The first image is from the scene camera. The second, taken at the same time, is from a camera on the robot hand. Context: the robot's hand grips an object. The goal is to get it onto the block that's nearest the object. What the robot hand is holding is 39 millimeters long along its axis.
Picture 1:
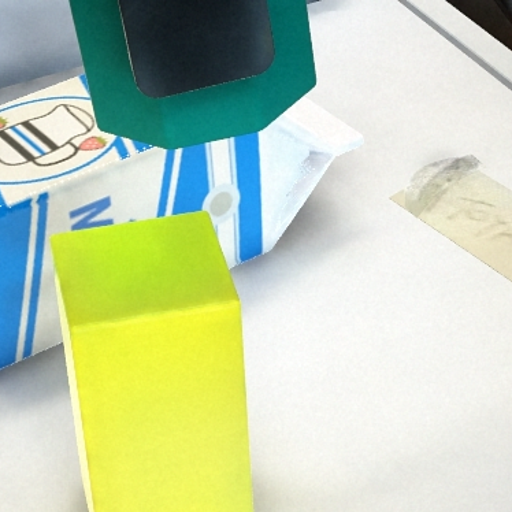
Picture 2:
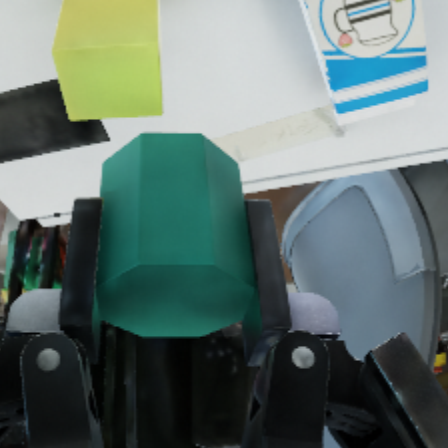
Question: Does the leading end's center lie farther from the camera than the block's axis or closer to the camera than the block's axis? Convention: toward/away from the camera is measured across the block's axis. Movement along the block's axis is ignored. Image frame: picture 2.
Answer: farther
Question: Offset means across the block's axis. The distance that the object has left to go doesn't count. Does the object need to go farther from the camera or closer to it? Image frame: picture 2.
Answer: Closer to the camera, by 13.9 mm.
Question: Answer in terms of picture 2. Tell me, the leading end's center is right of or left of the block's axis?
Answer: right
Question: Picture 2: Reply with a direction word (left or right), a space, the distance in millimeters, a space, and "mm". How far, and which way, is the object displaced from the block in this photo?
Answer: right 17.7 mm
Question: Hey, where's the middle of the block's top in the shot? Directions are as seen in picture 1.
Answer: [141, 266]
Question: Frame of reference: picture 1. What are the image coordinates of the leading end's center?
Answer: [202, 86]
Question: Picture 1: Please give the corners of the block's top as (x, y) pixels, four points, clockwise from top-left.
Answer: [47, 232], [208, 206], [242, 302], [68, 330]
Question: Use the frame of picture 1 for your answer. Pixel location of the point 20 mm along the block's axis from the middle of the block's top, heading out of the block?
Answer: [131, 167]
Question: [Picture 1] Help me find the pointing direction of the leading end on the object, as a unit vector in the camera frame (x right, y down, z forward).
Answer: [0.16, 0.78, 0.61]
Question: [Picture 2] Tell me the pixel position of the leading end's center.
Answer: [170, 180]
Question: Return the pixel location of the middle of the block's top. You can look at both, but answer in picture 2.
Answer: [110, 85]
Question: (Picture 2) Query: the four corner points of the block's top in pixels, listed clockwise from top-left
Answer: [49, 50], [159, 43], [163, 117], [68, 122]
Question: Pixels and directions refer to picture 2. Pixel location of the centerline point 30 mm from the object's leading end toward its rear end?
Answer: [173, 272]
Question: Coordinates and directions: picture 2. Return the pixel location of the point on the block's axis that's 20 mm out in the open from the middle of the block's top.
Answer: [106, 137]
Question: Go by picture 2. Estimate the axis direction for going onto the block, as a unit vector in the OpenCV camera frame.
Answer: [0.01, -0.84, 0.55]
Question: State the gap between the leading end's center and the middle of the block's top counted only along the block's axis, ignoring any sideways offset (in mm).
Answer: 23.8 mm
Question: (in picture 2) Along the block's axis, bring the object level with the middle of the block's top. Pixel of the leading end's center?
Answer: [168, 118]
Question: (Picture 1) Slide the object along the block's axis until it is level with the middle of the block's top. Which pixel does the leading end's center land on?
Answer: [210, 202]
